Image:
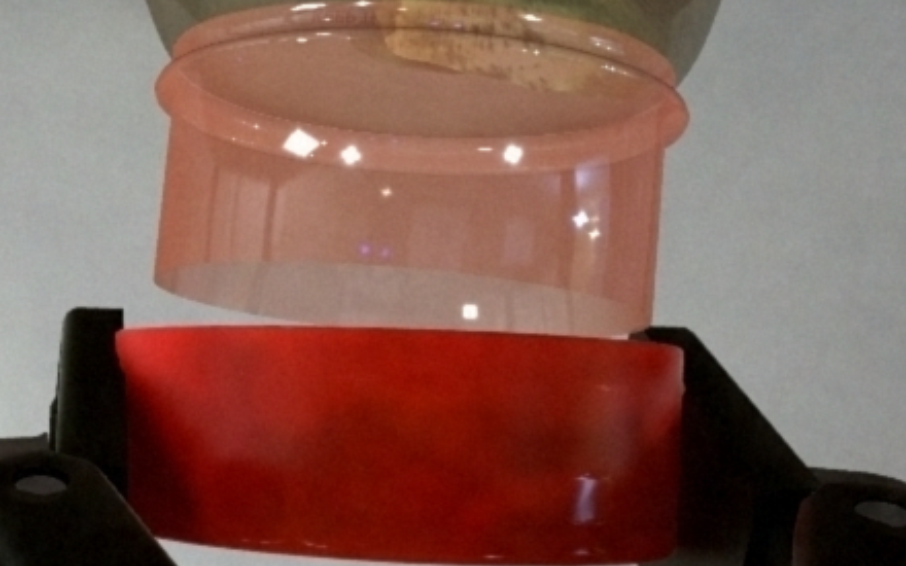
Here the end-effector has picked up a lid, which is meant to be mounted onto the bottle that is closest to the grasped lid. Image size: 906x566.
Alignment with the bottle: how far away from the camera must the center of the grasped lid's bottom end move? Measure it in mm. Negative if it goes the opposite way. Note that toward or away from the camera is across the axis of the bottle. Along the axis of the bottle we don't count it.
-2.8
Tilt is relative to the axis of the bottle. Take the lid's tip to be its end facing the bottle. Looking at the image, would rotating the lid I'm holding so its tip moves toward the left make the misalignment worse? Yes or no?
Yes
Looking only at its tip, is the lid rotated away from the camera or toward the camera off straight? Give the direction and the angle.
Toward the camera, 4°
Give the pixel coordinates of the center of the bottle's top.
(410, 122)
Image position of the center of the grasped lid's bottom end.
(388, 340)
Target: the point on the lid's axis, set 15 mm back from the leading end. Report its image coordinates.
(384, 490)
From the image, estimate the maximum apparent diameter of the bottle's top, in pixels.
537
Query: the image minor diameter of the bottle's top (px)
133
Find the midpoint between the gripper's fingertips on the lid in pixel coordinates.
(361, 390)
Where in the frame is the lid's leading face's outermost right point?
(678, 349)
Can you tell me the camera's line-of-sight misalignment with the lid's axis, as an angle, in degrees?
88
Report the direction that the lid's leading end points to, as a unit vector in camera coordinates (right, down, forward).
[0.04, -1.00, 0.06]
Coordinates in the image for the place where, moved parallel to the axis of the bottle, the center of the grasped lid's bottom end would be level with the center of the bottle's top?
(408, 129)
